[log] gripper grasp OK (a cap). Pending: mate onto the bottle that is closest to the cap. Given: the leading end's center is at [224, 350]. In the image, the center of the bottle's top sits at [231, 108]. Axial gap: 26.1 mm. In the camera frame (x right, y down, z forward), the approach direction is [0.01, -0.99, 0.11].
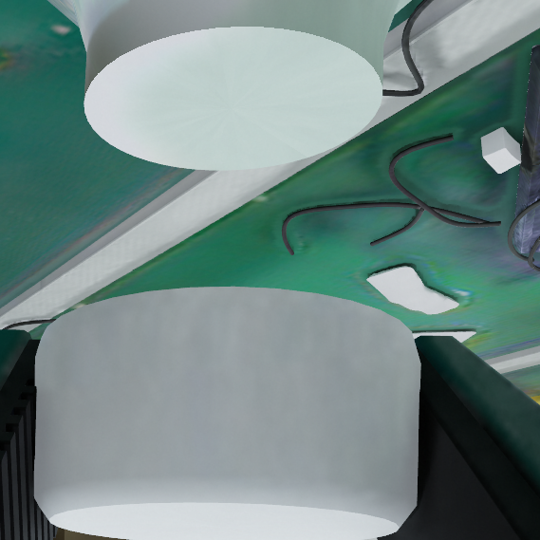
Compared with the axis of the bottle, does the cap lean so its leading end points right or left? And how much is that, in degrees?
Right, 1 degree
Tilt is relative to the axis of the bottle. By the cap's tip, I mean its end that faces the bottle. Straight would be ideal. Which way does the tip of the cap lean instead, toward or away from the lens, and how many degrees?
Away from the lens, 3°
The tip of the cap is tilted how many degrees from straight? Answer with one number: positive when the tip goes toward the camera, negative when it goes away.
-3°
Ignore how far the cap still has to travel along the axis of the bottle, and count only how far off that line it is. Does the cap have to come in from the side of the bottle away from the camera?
No
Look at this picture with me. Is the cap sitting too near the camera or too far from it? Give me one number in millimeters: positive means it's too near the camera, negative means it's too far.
+3.7 mm
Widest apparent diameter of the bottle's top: 297 px
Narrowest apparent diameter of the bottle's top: 143 px
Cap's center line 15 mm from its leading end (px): [221, 506]
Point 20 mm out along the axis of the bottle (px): [231, 299]
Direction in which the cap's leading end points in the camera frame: [0.03, -0.99, 0.16]
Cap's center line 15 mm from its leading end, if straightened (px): [225, 506]
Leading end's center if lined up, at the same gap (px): [232, 359]
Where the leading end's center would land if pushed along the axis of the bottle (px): [224, 90]
